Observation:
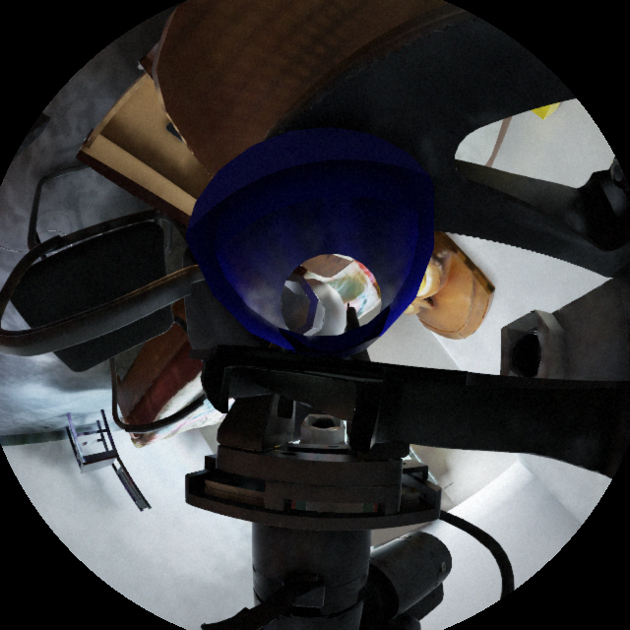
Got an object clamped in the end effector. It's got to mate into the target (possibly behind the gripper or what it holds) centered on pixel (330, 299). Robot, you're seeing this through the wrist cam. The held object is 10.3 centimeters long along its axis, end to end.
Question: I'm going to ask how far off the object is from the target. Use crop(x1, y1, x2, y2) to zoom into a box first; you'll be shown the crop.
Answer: crop(120, 170, 410, 460)
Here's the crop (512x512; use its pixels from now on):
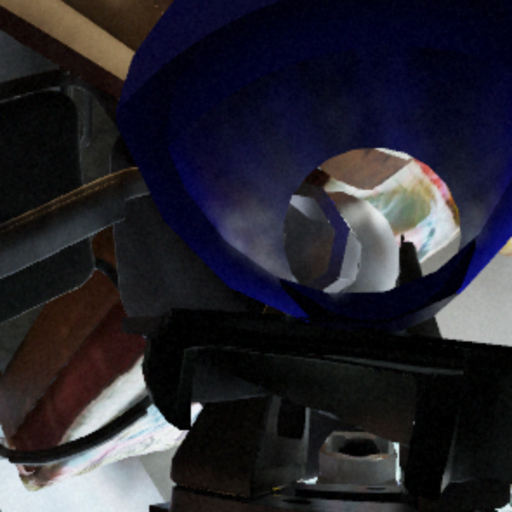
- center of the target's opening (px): [370, 229]
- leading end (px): [284, 241]
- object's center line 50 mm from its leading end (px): [342, 264]
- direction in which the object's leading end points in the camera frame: [-0.12, -0.07, -0.99]
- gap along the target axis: 7.2 mm
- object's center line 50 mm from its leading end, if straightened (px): [342, 298]
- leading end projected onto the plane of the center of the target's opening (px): [264, 221]
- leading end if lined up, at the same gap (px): [374, 248]

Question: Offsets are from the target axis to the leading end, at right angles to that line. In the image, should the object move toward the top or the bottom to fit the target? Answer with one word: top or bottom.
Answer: bottom

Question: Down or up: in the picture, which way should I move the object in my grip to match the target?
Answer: down

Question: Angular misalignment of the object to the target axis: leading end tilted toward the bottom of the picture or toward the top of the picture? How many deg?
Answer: down, 9 degrees

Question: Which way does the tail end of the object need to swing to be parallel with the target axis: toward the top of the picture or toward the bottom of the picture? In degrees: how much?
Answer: down, 9 degrees
